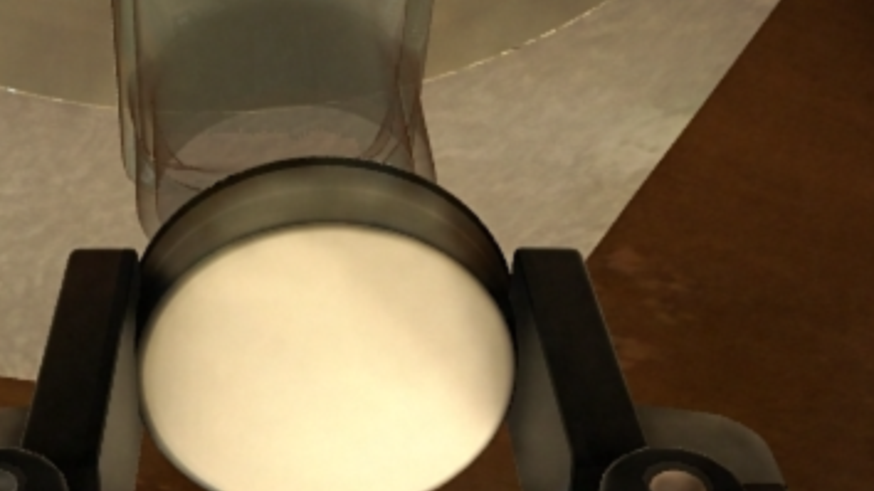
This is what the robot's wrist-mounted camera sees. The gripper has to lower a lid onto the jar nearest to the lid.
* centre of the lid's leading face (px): (320, 318)
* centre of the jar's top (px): (286, 199)
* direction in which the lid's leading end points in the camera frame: [0.00, -0.55, 0.84]
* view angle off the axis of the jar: 47.6°
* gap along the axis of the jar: 20.7 mm
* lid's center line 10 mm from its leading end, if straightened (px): (329, 390)
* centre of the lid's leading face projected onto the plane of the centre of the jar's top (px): (304, 185)

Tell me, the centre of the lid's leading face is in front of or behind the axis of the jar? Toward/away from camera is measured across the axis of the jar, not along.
in front

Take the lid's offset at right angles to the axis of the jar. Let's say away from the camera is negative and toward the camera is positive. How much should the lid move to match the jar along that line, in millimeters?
-2.1 mm

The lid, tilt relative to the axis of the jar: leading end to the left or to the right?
right

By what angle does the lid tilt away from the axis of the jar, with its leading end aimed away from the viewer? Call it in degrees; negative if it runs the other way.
+15.3

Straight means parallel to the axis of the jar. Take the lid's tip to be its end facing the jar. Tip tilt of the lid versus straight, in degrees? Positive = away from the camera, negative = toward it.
+15.3°
